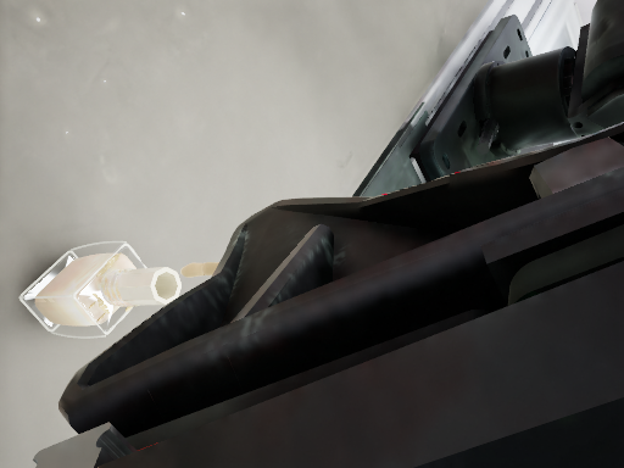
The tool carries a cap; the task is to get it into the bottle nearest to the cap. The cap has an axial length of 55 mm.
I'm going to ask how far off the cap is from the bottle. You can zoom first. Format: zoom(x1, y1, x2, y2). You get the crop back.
zoom(90, 160, 290, 360)
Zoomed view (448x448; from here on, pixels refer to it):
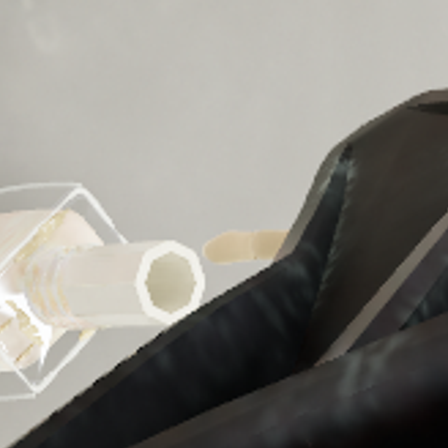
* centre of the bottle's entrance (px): [170, 282]
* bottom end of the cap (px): [209, 248]
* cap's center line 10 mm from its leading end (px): [261, 245]
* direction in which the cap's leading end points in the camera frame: [-0.73, 0.08, 0.68]
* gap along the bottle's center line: 18.8 mm
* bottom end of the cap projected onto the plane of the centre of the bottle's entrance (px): [118, 254]
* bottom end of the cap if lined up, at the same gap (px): [262, 278]
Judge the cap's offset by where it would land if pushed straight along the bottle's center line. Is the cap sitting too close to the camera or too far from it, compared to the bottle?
Too close
